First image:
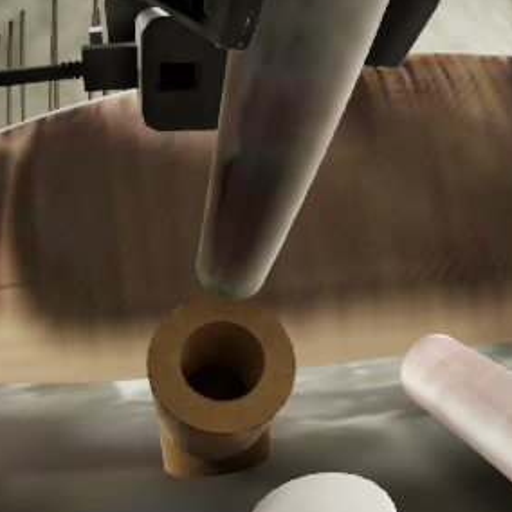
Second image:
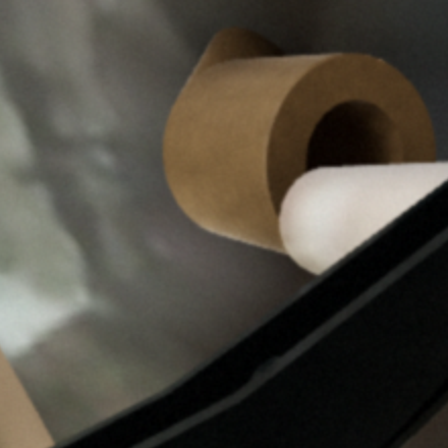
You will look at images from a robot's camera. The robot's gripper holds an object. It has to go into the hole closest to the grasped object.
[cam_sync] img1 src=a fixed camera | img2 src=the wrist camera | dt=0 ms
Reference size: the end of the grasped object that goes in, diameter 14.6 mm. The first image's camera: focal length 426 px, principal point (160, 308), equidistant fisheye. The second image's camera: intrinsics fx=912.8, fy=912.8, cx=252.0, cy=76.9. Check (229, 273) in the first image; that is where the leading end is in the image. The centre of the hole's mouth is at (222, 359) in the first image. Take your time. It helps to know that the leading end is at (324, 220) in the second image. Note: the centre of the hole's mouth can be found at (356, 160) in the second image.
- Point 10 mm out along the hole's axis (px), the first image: (227, 338)
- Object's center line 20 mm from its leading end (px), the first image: (253, 198)
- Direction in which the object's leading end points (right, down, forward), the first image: [-0.07, 0.53, 0.84]
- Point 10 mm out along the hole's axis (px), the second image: (402, 165)
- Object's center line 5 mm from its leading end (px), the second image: (344, 222)
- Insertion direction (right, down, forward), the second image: [-0.51, 0.01, 0.86]
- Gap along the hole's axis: 10 mm
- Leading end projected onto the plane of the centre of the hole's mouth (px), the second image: (282, 211)
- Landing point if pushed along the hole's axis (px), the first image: (225, 299)

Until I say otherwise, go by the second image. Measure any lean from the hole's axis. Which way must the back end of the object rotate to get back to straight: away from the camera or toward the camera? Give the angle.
Away from the camera, 7°

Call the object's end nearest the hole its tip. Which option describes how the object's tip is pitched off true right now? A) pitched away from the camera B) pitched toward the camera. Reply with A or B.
A

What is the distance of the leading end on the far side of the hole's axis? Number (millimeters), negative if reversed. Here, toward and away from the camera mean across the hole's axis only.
-11

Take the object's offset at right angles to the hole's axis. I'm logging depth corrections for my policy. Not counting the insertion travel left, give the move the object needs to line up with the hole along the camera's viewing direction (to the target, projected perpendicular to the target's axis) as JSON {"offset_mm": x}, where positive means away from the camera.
{"offset_mm": 11}

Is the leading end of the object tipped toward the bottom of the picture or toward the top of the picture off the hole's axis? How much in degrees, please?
3° down

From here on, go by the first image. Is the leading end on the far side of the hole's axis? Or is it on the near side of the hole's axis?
Far side

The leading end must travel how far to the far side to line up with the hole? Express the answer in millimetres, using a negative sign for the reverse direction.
-14

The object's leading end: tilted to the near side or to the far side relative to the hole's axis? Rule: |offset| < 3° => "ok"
Near side

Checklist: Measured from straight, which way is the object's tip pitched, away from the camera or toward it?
The tip is pitched 5° toward the camera.
